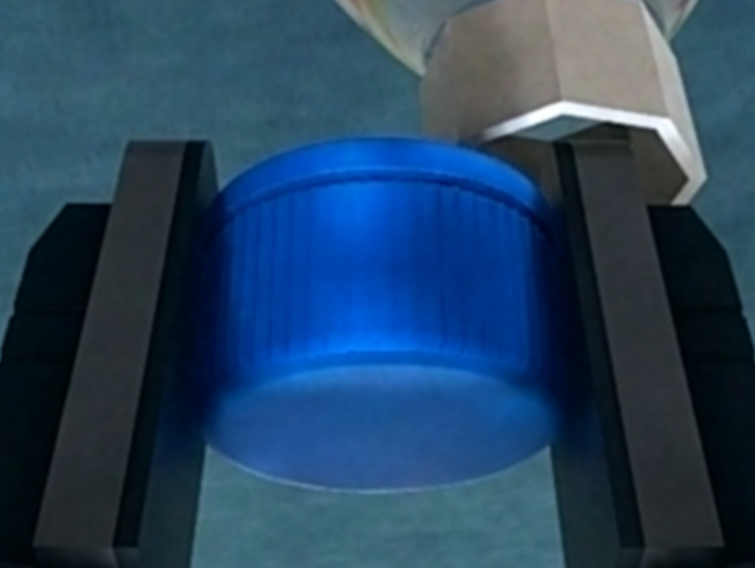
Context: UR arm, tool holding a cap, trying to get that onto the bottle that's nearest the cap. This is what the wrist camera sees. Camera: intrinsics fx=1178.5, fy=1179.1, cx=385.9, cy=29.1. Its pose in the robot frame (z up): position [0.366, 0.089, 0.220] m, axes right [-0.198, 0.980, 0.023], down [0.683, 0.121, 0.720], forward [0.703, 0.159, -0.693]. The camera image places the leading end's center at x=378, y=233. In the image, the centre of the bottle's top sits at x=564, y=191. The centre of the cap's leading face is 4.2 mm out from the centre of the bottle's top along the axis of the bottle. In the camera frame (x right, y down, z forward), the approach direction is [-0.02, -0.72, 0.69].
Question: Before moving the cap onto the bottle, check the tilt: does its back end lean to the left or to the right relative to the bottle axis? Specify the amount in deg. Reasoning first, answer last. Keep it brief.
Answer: Leading end at x=378, y=233
10 mm back along its center line: x=380, y=339
If it were straight, that would be at x=381, y=335
The difference has a component of 2.0 px to the left
At about 12.06 px/mm, that's 2.0 / 12.06 = 0.2 mm
Its back end leans asin(0.2 / 10) = 1° that way, so its leading end points to the right
Final answer: left, 1 degree
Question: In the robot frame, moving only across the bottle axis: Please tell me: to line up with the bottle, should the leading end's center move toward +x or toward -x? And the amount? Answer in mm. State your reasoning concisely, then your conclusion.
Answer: Move to the right ≈ 16.9 mm, along [-0.30, 0.95, 0.00]
Move away from the viewer ≈ 1.8 mm, along [0.95, 0.30, 0.00]
x: 16.9 × -0.3 + 1.8 × 0.95 = -3.4 mm
Final answer: -x, 3.4 mm
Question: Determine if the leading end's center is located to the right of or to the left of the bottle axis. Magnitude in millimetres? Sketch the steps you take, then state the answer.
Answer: Leading end at x=378, y=233, bottle at x=564, y=191
Gap along the axis ≈ 4.2 mm
Pushed straight on, it lands at x=378, y=194
Its miss has a component of 186.2 px to the left
Scale that way ≈ 11.03 px/mm
Offset = 186.2 / 11.03 = 16.9 mm
Final answer: left, 16.9 mm
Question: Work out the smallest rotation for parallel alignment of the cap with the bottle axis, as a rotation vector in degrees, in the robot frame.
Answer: [0, -4, 0]
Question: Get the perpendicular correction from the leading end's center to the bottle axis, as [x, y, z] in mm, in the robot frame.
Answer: [-3.4, 16.6, 0.0]
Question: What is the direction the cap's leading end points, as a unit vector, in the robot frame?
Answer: [-0.07, -0.01, -1.00]
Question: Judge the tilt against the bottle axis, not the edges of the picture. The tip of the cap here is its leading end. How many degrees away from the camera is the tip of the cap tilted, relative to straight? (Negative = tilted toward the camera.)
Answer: -4°
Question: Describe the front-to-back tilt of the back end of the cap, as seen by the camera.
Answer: Leaning away from the camera
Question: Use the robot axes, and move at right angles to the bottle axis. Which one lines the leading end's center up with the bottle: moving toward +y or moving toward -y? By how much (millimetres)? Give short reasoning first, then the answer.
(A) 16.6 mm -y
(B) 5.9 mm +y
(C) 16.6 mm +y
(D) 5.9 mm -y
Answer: Move to the right ≈ 16.9 mm, along [-0.30, 0.95, 0.00]
Move away from the viewer ≈ 1.8 mm, along [0.95, 0.30, 0.00]
y: 16.9 × 0.95 + 1.8 × 0.3 = 16.6 mm
Final answer: C
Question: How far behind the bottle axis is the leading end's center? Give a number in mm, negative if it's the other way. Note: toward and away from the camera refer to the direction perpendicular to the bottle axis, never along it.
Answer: -1.8
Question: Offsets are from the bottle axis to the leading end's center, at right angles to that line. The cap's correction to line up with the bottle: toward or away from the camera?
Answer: Away
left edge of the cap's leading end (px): x=208, y=244
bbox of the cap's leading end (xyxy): [203, 135, 553, 312]
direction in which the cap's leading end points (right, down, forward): [-0.01, -0.77, 0.64]
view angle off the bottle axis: 55 degrees
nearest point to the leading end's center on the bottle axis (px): x=570, y=229
